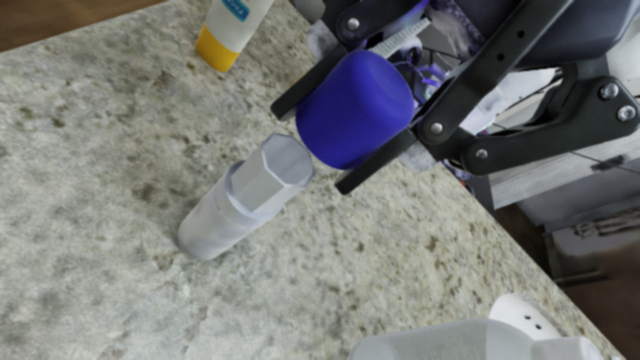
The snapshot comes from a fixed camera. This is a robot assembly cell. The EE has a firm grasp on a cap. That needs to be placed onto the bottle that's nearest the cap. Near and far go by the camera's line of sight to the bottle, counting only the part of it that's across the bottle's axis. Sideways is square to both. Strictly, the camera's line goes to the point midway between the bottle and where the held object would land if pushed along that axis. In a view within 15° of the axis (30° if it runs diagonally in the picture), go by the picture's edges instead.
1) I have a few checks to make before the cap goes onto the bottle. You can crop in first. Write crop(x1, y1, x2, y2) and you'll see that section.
crop(210, 60, 440, 290)
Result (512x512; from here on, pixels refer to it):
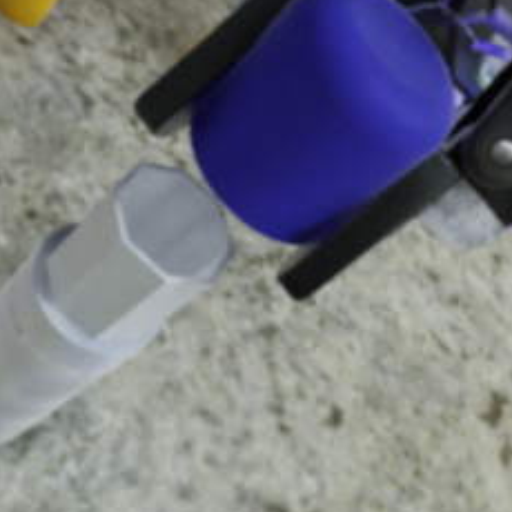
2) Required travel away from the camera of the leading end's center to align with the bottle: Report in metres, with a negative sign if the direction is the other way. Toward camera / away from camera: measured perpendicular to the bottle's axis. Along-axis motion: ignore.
-0.0081
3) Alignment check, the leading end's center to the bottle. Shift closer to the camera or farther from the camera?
closer
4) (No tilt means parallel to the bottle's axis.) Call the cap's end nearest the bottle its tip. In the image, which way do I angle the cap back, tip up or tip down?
Tip up
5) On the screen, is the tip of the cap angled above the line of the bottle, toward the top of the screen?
No
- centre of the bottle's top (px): (176, 221)
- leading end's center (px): (266, 165)
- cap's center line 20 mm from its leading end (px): (334, 103)
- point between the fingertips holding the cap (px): (218, 204)
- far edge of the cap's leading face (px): (302, 133)
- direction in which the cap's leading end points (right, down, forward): [-0.59, 0.45, 0.67]
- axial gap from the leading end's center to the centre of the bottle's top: 0.0213 m
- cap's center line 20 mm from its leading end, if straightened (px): (336, 106)
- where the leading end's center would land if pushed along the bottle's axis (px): (205, 216)
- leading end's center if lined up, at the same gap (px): (236, 168)
